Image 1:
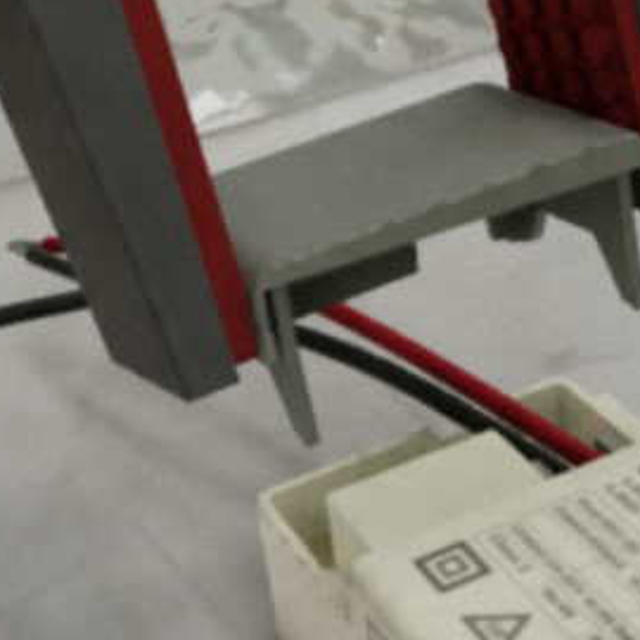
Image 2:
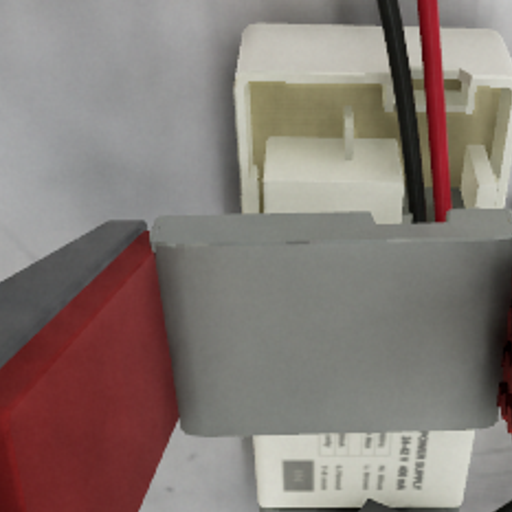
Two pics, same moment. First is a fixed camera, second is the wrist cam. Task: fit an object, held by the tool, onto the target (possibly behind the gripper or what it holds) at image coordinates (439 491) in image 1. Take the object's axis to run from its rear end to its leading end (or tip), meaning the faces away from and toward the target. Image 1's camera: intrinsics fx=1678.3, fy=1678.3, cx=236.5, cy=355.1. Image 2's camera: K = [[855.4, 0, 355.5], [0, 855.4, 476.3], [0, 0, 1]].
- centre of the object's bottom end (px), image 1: [422, 336]
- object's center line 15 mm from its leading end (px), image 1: [396, 189]
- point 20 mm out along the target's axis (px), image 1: [422, 322]
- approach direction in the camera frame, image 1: [0.15, 0.83, 0.54]
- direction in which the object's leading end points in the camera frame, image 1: [0.20, 0.88, 0.43]
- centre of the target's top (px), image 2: [333, 221]
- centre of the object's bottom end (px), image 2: [336, 289]
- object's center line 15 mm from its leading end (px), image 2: [337, 346]
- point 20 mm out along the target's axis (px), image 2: [335, 299]
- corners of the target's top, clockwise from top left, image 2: [261, 178], [405, 181], [399, 261], [265, 260]
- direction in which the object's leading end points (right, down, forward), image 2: [-0.03, -0.62, 0.79]
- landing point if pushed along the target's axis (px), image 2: [333, 219]
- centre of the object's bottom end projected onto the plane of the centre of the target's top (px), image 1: [438, 488]
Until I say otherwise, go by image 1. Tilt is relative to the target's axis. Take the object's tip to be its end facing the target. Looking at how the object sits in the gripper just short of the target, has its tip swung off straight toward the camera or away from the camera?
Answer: Its tip has swung 6.5° toward the camera.
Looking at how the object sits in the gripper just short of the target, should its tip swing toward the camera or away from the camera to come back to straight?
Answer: Its tip should swing 6.5° away from the camera.
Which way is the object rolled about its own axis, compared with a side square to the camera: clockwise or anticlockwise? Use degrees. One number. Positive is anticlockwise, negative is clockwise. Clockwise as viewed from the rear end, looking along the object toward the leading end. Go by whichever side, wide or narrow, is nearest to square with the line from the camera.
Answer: 26.2
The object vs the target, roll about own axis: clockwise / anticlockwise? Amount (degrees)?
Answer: anticlockwise, 2.2°
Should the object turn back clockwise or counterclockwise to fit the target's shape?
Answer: clockwise
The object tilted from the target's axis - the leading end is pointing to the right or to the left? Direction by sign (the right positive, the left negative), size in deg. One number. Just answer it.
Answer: 3.5
